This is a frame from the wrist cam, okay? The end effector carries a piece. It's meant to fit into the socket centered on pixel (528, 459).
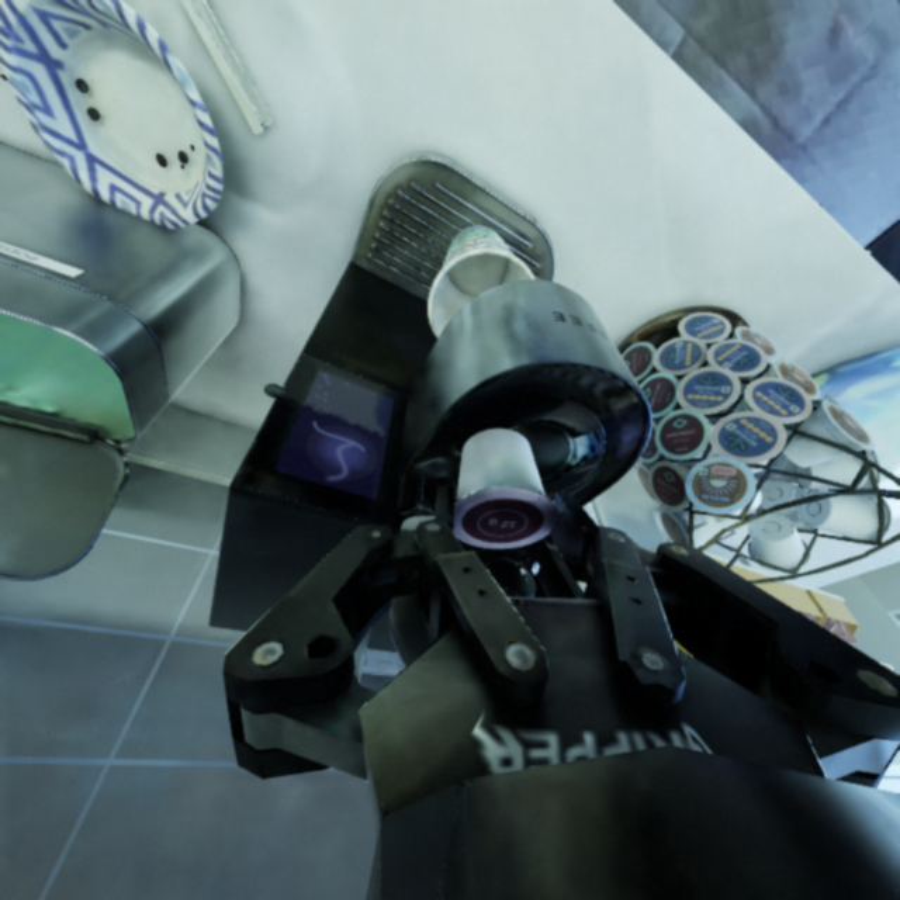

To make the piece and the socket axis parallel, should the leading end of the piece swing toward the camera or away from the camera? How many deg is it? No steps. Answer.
0°
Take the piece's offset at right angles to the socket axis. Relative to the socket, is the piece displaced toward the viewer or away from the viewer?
Toward the viewer
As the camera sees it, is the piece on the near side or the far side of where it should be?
the near side
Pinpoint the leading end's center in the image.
[495, 452]
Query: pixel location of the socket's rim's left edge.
[481, 466]
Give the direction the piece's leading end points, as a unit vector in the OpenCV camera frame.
[0.02, -0.72, 0.69]
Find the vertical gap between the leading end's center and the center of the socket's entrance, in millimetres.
3.8 mm
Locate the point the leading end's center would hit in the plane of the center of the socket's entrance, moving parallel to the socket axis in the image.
[495, 447]
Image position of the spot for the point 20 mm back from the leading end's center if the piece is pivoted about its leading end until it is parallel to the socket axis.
[499, 481]
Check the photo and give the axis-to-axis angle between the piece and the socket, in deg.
1°
